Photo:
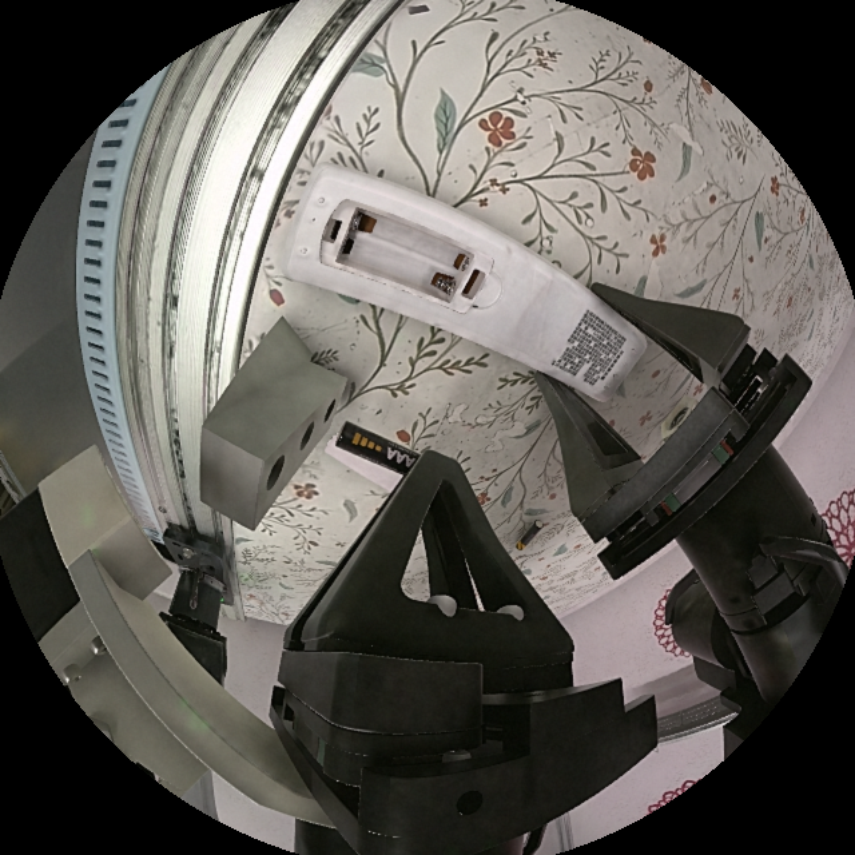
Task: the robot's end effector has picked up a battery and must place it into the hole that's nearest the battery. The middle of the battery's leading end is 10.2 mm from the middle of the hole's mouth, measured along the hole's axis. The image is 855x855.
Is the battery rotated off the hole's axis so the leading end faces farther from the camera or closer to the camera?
Closer

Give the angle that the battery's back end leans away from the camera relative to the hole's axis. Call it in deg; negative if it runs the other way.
11

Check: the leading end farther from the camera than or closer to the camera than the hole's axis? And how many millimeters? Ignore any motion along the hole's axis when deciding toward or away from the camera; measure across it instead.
Can't tell exactly from this view: somewhere between 2.0 mm closer and 9.0 mm farther. A closer look or another angle would help.

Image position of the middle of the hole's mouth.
x=307, y=436

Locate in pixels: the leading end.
x=339, y=432

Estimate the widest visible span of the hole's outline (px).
32 px

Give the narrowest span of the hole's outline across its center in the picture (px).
6 px

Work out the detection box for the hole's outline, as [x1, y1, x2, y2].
[300, 421, 314, 450]

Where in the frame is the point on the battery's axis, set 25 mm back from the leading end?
x=400, y=459

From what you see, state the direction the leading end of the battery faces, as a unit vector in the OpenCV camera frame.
[-0.85, -0.41, -0.32]

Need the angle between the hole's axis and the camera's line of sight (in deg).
78 degrees

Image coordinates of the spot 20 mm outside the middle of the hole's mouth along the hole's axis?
x=357, y=459

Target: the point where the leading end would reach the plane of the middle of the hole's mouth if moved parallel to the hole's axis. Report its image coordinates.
x=314, y=420

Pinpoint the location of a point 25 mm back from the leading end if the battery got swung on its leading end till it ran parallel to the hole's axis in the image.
x=402, y=460
